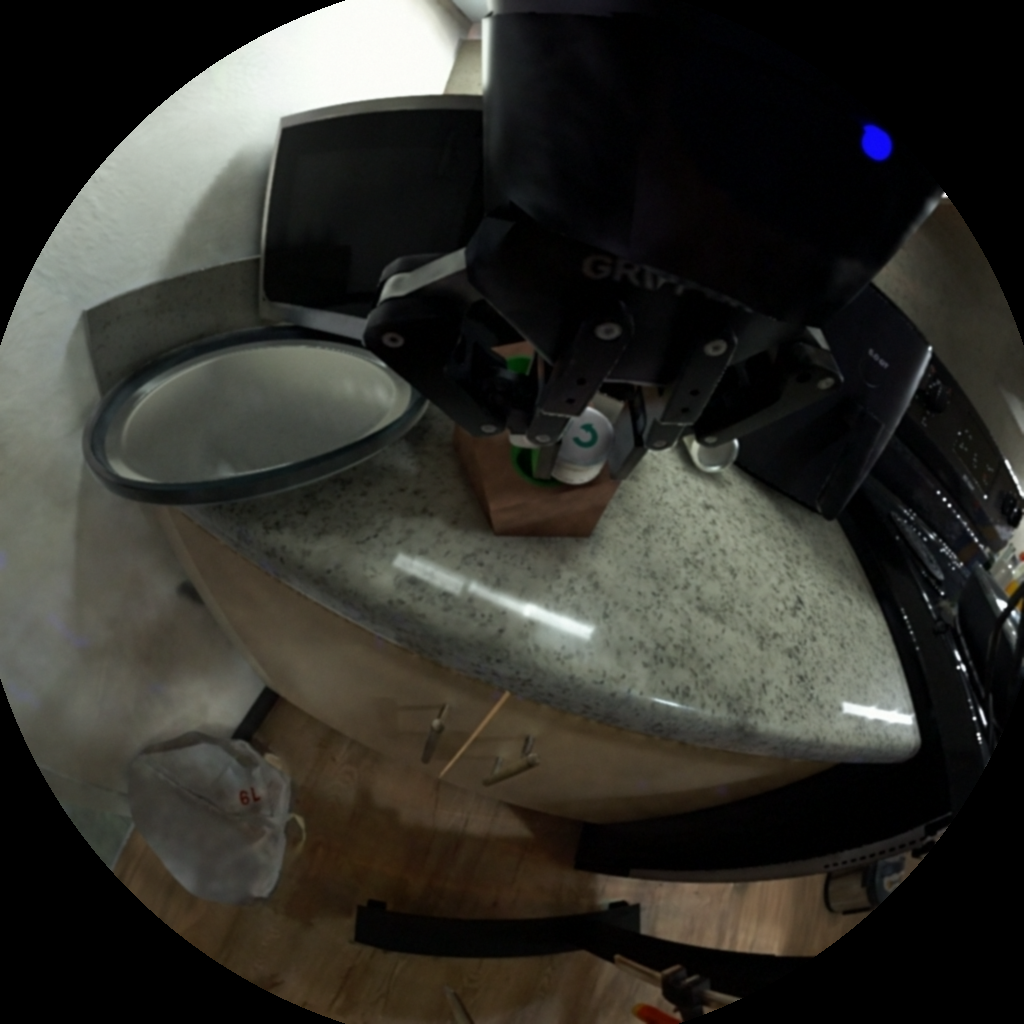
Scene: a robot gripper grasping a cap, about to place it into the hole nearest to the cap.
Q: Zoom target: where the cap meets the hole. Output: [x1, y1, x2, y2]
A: [480, 410, 670, 600]
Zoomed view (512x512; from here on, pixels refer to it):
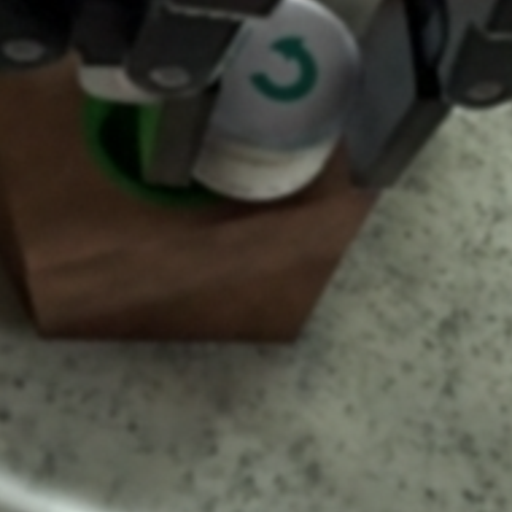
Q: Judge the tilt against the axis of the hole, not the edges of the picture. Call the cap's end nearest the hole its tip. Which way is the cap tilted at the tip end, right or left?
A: Left
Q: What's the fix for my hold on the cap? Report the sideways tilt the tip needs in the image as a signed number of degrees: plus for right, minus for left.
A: 4°
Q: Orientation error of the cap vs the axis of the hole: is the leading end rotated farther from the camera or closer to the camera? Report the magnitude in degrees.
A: Farther, 5 degrees
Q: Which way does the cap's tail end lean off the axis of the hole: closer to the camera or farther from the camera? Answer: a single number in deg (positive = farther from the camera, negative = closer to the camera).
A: -5
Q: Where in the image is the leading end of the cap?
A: [249, 119]
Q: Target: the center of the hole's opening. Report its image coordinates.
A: [181, 117]
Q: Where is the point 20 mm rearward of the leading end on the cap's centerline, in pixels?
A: [270, 72]
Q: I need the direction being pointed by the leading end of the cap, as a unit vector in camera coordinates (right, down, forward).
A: [-0.02, 0.23, 0.97]
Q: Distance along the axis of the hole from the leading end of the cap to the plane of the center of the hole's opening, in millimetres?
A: 7.3 mm
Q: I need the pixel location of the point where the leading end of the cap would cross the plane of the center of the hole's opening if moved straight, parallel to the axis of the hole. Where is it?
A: [244, 137]
